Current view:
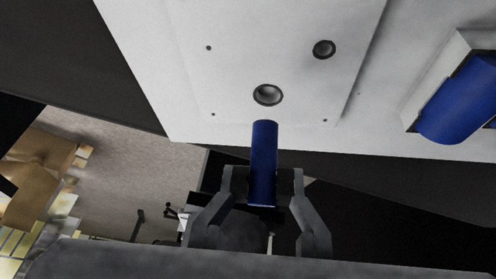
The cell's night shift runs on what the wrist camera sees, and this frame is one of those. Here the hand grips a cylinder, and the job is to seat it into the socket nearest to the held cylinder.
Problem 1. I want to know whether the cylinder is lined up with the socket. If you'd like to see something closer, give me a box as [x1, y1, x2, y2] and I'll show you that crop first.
[130, 30, 340, 240]
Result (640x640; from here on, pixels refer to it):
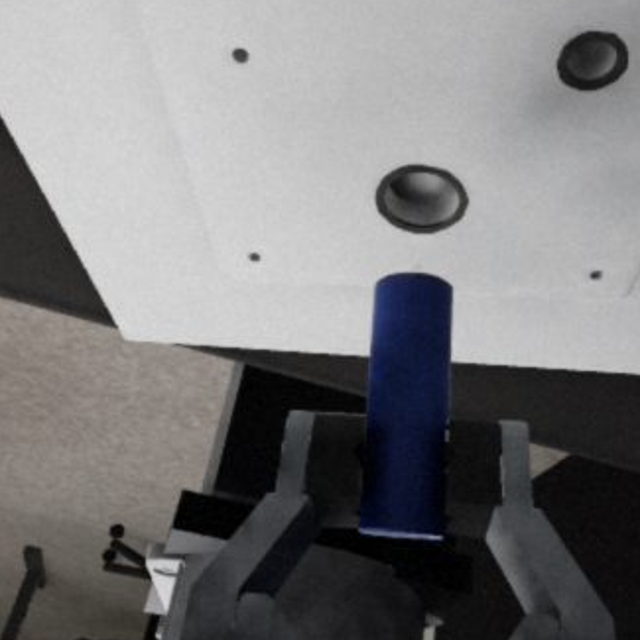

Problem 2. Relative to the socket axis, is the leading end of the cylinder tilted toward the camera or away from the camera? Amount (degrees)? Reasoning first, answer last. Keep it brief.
If it were straight, the cylinder would be seen about 50° from end-on
It's seen about 67° from end-on
Its tail end leans 67 - 50 = 17° away from the camera, so its leading end points toward the camera
=> Toward, 17°

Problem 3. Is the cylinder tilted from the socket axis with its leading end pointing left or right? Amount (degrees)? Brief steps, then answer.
Leading end at (413, 286)
30 mm back along its center line: (406, 429)
If it were straight, that would be at (401, 412)
The difference has a component of 6.8 px right
At about 5.33 px/mm, that's 6.8 / 5.33 = 1.3 mm
Its tail end leans asin(1.3 / 30) = 2° that way, so its leading end points left
=> Left, 2°

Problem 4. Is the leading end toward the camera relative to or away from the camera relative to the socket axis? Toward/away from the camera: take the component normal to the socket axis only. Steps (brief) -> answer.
Leading end at (413, 286), socket at (421, 201)
Gap along the axis ≈ 30.7 mm
Pushed straight in, it lands at (422, 185)
Its miss has a component of 15.8 px toward the camera
Scale that way ≈ 3.17 px/mm
Offset = 15.8 / 3.17 = 5.0 mm
=> Toward
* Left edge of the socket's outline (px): (384, 198)
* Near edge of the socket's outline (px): (424, 172)
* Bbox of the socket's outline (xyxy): [384, 172, 459, 227]
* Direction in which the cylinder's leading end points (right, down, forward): [0.07, -0.94, 0.32]
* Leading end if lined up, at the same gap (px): (412, 301)
